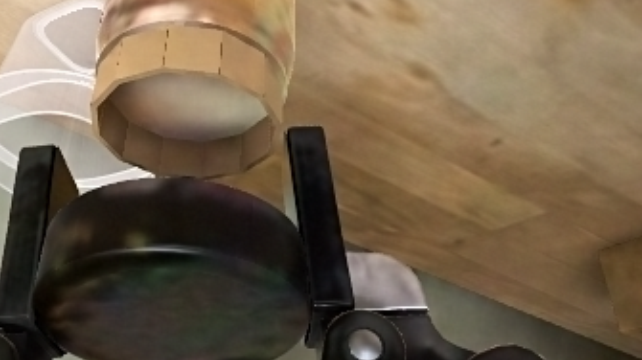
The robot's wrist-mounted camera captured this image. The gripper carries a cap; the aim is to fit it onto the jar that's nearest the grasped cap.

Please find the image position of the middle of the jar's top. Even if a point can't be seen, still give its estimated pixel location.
[185, 130]
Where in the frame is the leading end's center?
[174, 253]
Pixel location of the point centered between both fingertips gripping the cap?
[174, 151]
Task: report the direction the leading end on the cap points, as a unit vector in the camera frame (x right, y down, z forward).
[0.04, -0.76, 0.65]
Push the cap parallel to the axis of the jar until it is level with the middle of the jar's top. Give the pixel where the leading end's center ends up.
[188, 120]
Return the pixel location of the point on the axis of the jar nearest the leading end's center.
[171, 261]
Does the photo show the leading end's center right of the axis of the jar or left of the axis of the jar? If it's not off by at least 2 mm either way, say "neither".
neither
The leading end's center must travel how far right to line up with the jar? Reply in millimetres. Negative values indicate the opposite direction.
-0.5
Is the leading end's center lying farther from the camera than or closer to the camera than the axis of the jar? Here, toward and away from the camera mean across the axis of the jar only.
Closer
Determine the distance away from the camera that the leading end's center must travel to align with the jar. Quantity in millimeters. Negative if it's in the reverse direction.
+3.8
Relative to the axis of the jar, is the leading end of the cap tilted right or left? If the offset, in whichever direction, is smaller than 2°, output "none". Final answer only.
Left
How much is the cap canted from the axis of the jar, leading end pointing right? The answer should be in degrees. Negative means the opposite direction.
-3
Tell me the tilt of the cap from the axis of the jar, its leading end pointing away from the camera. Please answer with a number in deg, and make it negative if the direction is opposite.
+7
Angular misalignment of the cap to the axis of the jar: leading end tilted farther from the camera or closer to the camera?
Farther
